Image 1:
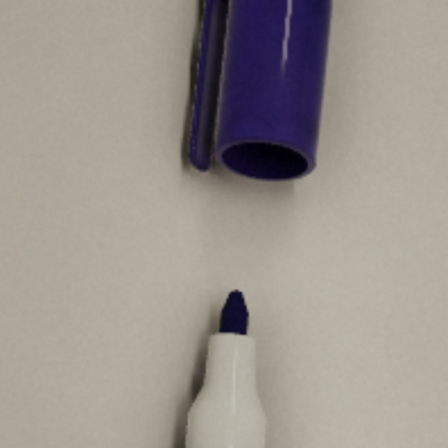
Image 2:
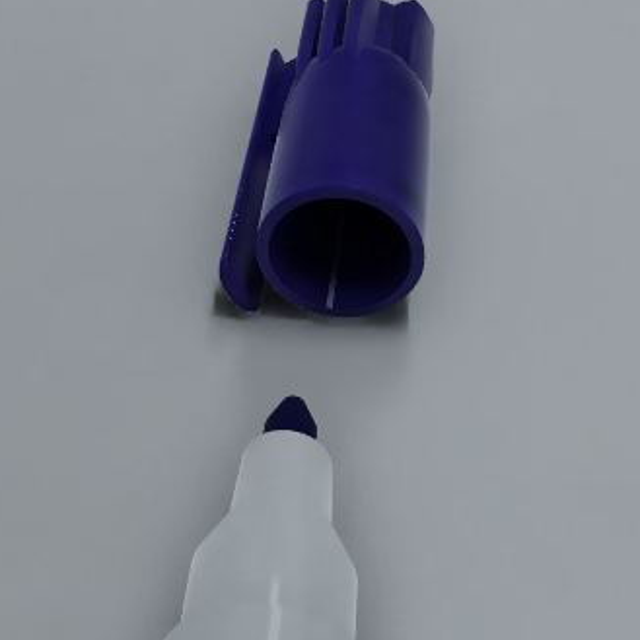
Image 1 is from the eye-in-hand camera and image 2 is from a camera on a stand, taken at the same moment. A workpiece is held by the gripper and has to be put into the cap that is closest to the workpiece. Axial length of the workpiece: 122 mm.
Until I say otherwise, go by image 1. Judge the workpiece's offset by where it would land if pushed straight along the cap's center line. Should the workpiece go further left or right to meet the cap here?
right
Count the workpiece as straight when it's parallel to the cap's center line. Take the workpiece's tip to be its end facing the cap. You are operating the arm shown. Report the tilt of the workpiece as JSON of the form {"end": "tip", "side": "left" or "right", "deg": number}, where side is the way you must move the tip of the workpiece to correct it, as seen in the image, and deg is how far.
{"end": "tip", "side": "right", "deg": 2}
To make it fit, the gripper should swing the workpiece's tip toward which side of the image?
Right
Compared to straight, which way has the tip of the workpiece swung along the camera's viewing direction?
Away from the camera
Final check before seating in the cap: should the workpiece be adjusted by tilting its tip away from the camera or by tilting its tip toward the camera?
It should be adjusted by tilting its tip 2° toward the camera.
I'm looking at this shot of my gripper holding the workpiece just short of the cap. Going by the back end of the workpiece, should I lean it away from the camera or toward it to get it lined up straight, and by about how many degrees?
Away from the camera, 2°
